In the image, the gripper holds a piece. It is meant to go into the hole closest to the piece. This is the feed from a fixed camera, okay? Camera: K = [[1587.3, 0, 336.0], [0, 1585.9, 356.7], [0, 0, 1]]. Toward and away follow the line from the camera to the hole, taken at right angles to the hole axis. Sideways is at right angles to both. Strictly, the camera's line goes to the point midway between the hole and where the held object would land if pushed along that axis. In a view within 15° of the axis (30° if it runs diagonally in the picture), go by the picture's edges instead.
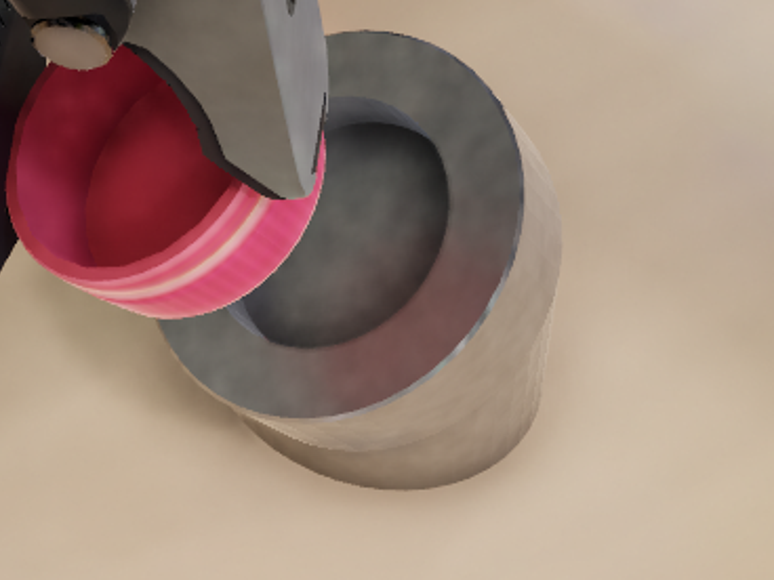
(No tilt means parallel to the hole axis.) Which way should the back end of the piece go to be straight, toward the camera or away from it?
Toward the camera, by 4.5°.
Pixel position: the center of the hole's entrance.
(323, 219)
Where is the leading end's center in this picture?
(204, 187)
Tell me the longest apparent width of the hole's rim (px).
268
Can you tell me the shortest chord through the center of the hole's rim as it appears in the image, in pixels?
225
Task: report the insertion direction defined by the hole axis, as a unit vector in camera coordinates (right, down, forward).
[0.41, 0.27, 0.87]
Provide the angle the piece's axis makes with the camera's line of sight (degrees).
41.3
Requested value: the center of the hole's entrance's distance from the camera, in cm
25.1 cm
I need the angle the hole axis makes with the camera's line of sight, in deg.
32.7
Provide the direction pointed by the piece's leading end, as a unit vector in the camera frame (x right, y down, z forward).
[0.46, 0.31, 0.83]
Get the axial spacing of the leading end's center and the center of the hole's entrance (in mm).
34
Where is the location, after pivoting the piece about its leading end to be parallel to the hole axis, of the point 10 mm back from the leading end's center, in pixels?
(167, 160)
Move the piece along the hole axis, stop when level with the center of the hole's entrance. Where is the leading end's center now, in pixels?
(311, 267)
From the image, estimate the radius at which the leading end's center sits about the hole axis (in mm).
8
